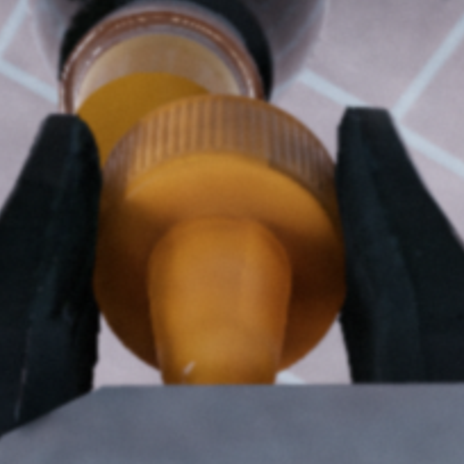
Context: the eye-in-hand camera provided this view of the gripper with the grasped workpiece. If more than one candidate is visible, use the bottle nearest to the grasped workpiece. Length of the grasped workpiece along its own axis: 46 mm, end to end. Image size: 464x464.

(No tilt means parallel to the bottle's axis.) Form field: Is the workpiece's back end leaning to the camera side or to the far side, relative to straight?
The back end leans 4° to the camera side.

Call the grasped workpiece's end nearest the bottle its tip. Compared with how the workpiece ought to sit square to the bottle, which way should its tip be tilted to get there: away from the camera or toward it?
Toward it

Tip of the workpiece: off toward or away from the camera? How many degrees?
Away, 4°

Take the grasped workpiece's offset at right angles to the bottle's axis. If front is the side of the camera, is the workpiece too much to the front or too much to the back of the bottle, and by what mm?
Too much to the front, 2.9 mm.

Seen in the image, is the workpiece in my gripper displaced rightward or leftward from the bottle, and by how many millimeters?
Rightward, 9.6 mm
